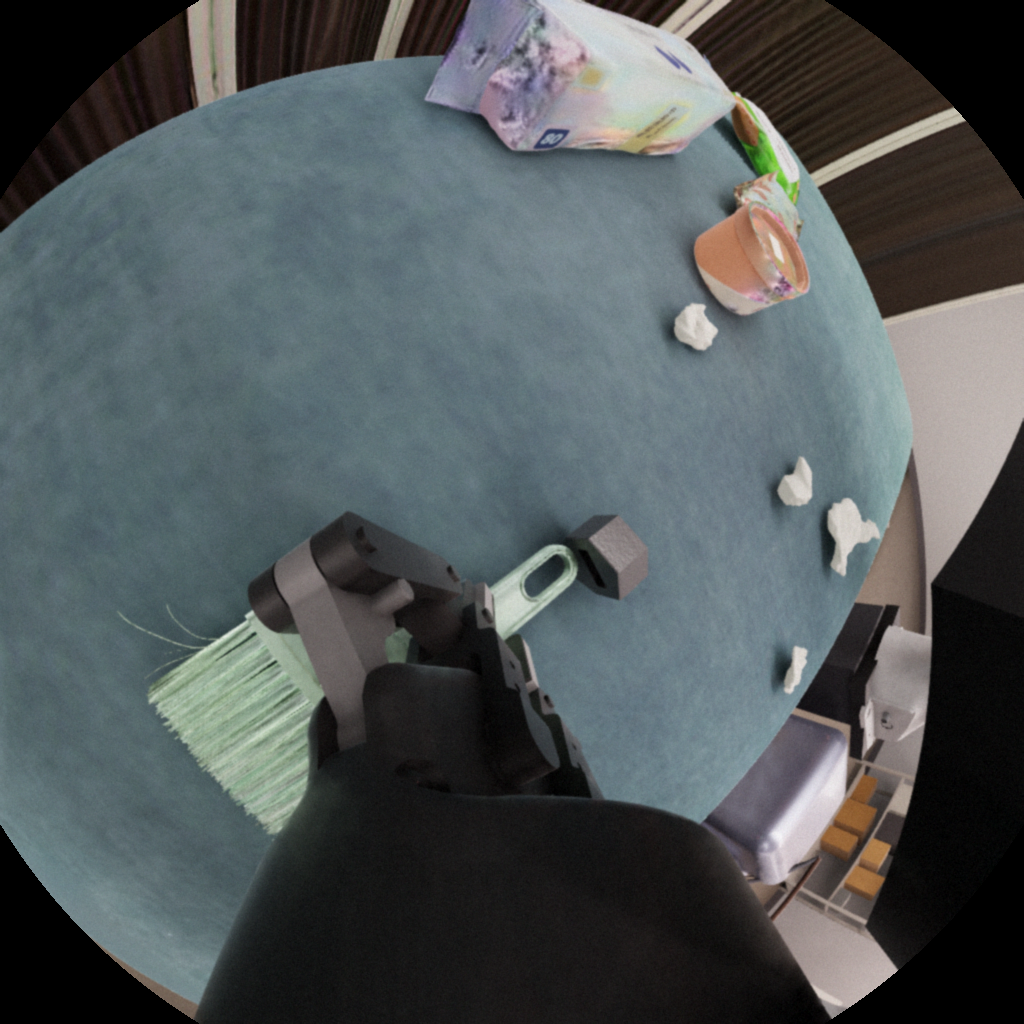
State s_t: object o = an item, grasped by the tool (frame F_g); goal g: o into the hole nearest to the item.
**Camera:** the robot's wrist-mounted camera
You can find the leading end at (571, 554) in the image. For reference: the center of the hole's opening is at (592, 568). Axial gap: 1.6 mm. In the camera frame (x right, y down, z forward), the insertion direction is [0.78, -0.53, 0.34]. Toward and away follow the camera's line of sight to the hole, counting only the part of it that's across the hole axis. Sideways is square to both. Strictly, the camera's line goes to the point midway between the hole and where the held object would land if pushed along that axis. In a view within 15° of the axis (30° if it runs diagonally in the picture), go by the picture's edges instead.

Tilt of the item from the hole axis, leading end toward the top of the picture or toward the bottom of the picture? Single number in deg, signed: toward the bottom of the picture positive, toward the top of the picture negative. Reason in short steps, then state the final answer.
Leading end at (571, 554)
50 mm back along its center line: (486, 621)
If it were straight, that would be at (484, 619)
The difference has a component of 2.9 px toward the bottom of the picture
At about 2.35 px/mm, that's 2.9 / 2.35 = 1.2 mm
Its tail end leans asin(1.2 / 50) = 1° that way, so its leading end points toward the top of the picture
=> -1
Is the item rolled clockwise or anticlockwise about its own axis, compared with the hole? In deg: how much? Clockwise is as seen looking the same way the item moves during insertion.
anticlockwise, 2°
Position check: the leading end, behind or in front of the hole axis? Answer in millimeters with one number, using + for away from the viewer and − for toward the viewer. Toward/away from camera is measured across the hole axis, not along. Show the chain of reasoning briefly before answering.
Leading end at (571, 554), hole at (592, 568)
Gap along the axis ≈ 1.6 mm
Pushed straight in, it lands at (574, 552)
Its miss has a component of 4.0 px away from the viewer
Scale that way ≈ 0.88 px/mm
Offset = 4.0 / 0.88 = 4.5 mm
=> 4.5
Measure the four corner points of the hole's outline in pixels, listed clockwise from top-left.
(577, 549), (586, 550), (606, 588), (597, 586)
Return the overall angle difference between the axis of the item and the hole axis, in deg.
2°
